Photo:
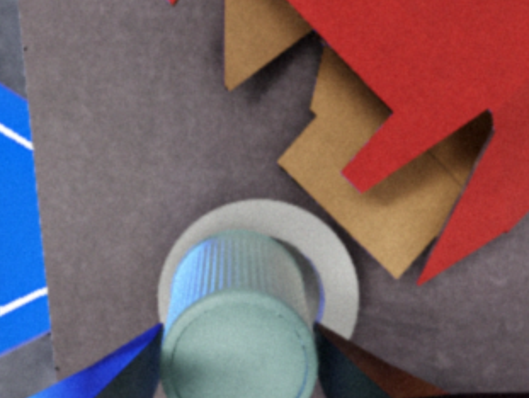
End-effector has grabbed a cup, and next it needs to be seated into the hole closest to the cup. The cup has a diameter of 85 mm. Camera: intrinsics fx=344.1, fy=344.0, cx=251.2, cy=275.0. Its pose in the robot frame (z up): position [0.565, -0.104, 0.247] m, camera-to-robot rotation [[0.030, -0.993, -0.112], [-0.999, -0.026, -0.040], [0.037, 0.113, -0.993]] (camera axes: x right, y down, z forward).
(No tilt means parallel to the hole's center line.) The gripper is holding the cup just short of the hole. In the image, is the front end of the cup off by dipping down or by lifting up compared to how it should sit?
up
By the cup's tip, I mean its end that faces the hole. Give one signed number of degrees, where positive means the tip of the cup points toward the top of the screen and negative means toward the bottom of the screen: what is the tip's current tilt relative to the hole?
3.7
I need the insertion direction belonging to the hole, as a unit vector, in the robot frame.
[0.00, 0.00, -1.00]
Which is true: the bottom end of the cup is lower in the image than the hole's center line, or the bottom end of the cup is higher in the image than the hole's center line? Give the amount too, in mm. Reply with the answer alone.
Higher, 4.9 mm
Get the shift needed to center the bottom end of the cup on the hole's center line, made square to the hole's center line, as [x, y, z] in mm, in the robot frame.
[-4.5, -14.2, 0.0]
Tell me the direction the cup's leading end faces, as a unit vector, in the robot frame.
[0.06, 0.01, -1.00]
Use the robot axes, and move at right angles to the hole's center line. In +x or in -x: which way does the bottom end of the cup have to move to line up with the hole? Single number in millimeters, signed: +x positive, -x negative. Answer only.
-4.5
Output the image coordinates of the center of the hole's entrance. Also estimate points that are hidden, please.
(259,301)
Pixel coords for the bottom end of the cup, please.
(238,296)
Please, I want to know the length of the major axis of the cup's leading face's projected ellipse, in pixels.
132 px
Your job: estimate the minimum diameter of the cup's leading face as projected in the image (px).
128 px
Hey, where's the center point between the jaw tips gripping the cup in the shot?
(239,337)
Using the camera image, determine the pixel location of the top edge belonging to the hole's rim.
(259,235)
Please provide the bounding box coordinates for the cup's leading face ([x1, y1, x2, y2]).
[171, 229, 303, 358]
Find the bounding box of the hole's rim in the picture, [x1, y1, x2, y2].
[193, 235, 324, 365]
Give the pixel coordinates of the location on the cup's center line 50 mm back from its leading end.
(238,319)
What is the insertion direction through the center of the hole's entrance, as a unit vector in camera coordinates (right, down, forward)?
[-0.04, -0.11, 0.99]
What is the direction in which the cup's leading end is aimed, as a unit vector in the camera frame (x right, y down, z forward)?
[-0.04, -0.18, 0.98]
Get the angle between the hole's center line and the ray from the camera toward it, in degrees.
11.4°
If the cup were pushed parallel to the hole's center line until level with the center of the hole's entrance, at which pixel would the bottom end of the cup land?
(238,294)
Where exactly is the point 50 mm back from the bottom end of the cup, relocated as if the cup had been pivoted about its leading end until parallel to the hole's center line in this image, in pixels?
(238,313)
